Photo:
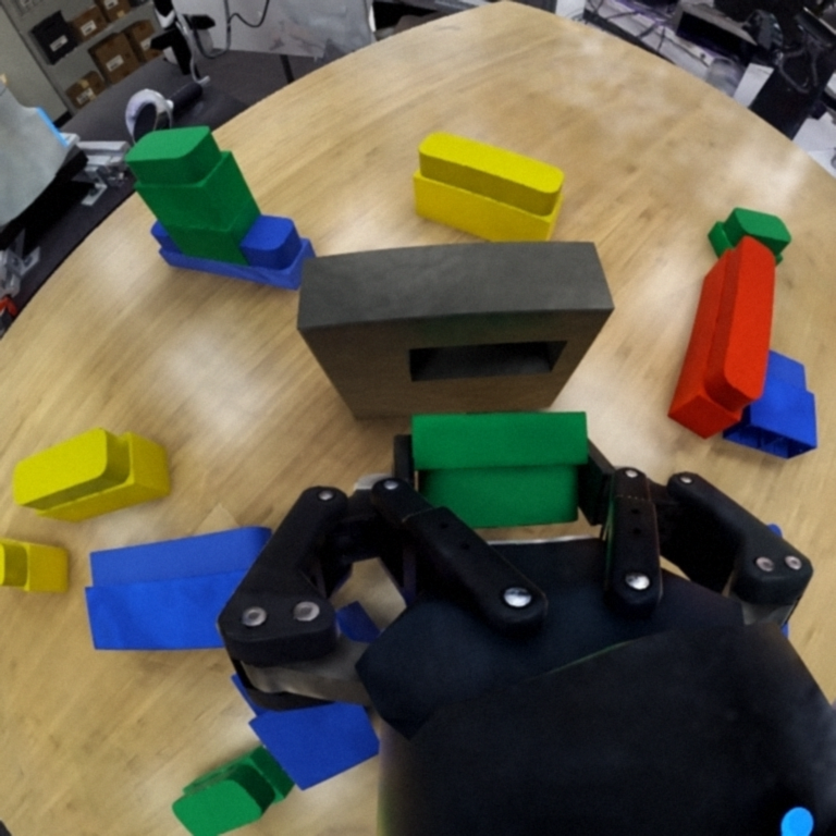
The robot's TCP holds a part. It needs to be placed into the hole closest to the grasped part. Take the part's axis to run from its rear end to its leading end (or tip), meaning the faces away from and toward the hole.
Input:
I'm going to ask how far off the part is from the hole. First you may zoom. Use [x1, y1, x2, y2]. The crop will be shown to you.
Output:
[320, 240, 650, 570]
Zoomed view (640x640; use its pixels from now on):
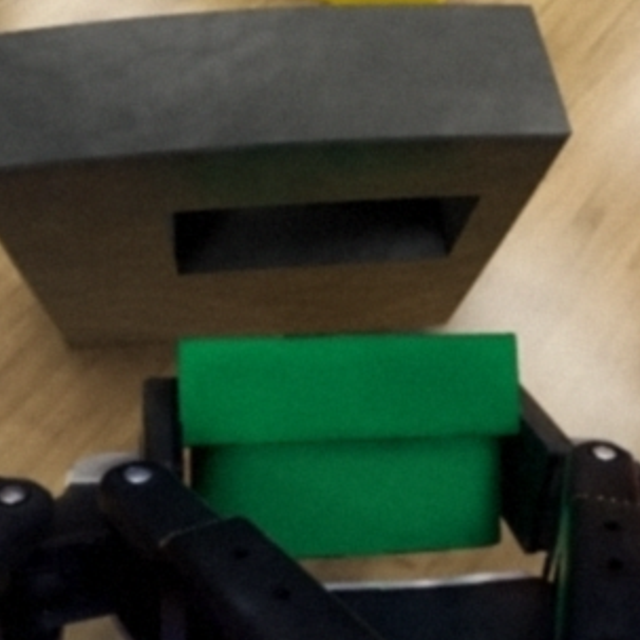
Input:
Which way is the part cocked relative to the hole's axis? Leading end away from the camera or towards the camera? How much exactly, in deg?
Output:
9.8 degrees towards
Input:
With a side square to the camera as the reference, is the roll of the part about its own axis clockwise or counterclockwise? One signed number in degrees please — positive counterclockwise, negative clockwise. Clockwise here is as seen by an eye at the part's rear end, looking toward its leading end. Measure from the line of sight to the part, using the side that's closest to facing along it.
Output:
-10.4
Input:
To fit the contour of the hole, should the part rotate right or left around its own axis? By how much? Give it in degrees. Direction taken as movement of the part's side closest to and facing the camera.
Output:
2.9 degrees left
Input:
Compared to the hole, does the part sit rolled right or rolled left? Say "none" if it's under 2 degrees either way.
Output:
Right
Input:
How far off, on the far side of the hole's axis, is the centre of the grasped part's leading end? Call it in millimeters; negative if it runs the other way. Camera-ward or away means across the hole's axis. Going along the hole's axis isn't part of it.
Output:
-5.2
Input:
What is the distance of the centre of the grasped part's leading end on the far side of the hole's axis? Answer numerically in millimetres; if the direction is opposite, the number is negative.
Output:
-5.2
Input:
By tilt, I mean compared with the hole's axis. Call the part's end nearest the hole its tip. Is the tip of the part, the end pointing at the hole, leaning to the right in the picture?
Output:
Yes
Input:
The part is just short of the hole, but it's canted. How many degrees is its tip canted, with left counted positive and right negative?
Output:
-4.0°
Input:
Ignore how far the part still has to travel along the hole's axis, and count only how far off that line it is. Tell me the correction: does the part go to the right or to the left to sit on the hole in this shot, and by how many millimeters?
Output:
To the left, 1.1 millimeters
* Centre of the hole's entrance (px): [320, 236]
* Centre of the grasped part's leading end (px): [339, 346]
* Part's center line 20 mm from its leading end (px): [343, 448]
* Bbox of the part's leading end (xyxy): [177, 332, 518, 359]
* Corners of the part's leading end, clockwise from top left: [177, 338], [518, 332], [465, 353], [179, 359]
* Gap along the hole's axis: 26.5 mm
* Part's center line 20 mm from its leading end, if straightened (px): [349, 446]
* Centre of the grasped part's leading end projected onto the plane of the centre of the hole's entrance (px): [324, 225]
